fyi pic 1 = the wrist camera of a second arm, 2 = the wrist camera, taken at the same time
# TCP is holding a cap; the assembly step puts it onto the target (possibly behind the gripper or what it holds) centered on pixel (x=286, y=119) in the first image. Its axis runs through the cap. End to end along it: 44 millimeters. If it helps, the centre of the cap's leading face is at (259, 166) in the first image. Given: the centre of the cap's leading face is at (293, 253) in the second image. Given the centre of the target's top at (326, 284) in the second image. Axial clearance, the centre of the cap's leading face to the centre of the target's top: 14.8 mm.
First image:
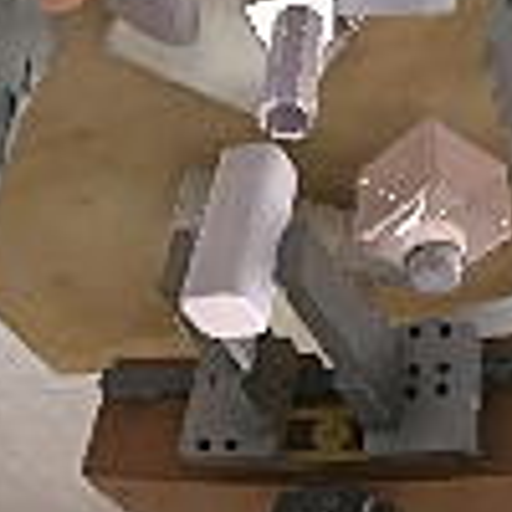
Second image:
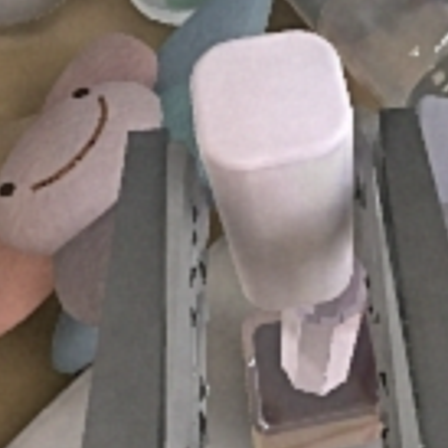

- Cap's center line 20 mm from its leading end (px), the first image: (243, 231)
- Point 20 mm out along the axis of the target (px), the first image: (278, 177)
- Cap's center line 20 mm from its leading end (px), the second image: (284, 192)
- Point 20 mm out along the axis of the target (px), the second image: (332, 231)
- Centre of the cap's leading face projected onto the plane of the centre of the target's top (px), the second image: (292, 290)
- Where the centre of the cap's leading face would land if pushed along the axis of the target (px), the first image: (266, 124)
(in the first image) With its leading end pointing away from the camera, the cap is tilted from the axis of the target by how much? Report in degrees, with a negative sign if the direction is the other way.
-2
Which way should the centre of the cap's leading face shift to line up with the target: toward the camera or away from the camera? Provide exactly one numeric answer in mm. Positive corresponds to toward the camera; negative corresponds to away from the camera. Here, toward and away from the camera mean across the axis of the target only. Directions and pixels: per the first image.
2.9
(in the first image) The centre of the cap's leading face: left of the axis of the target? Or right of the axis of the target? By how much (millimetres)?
4.7 mm left
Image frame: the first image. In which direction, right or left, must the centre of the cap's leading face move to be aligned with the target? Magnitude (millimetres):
4.7 mm right
